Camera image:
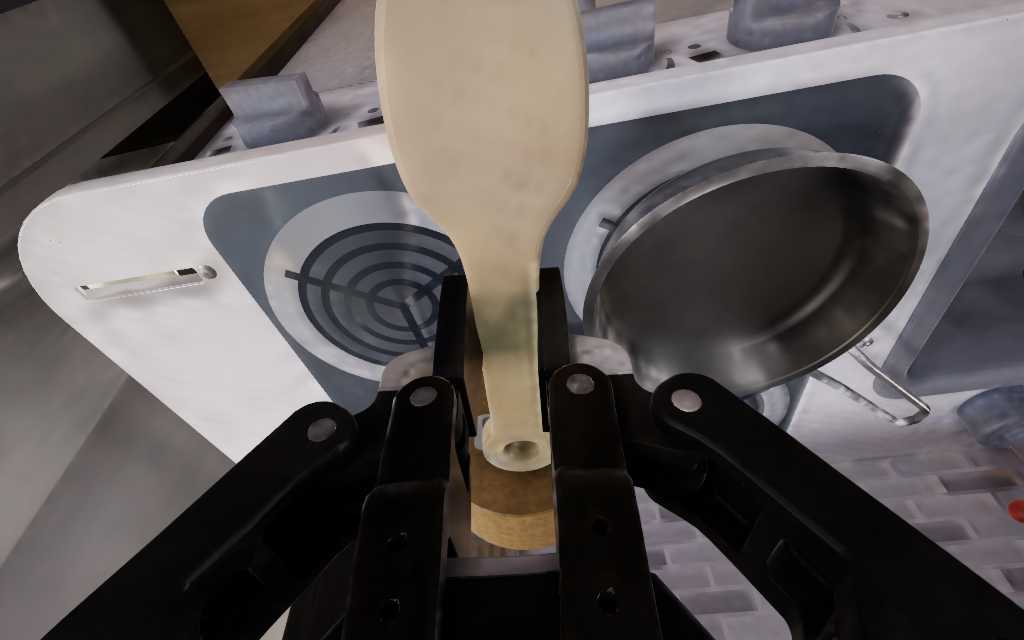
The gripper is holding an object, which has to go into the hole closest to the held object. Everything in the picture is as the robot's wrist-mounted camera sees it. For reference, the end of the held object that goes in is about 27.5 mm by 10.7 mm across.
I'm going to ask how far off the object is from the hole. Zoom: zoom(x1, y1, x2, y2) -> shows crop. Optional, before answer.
zoom(360, 240, 760, 640)
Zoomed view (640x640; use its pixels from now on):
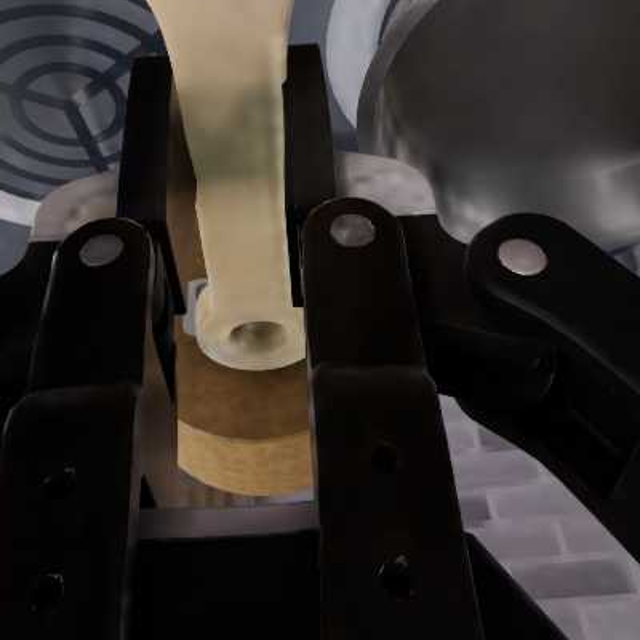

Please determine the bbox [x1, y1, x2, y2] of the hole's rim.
[193, 276, 320, 330]

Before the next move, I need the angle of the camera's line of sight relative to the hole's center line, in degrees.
32

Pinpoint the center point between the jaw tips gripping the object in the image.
x=231, y=97

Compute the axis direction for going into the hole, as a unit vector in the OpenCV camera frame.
[0.07, 0.70, 0.71]

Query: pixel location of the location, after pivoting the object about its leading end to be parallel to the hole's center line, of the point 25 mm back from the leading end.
x=254, y=294

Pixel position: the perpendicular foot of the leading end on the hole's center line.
x=256, y=301

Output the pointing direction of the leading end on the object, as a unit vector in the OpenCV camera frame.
[0.07, 0.74, 0.67]

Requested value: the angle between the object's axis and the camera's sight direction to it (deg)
32

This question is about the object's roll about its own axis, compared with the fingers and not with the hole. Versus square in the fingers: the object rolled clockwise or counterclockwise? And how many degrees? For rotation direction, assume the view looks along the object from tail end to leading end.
0°

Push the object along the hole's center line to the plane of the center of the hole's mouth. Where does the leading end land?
x=261, y=355

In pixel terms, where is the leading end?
x=261, y=353

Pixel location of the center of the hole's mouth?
x=256, y=303

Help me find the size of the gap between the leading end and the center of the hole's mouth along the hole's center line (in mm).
0.8

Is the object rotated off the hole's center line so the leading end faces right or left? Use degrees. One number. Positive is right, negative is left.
0

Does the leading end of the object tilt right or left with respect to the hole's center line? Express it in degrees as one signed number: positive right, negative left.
0

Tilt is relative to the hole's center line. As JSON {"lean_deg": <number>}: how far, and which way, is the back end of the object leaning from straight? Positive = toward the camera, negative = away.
{"lean_deg": -3}

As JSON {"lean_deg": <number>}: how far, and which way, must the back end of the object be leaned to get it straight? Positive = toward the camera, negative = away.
{"lean_deg": 3}

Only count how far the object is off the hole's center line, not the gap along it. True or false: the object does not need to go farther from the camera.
False

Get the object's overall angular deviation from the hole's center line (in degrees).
3
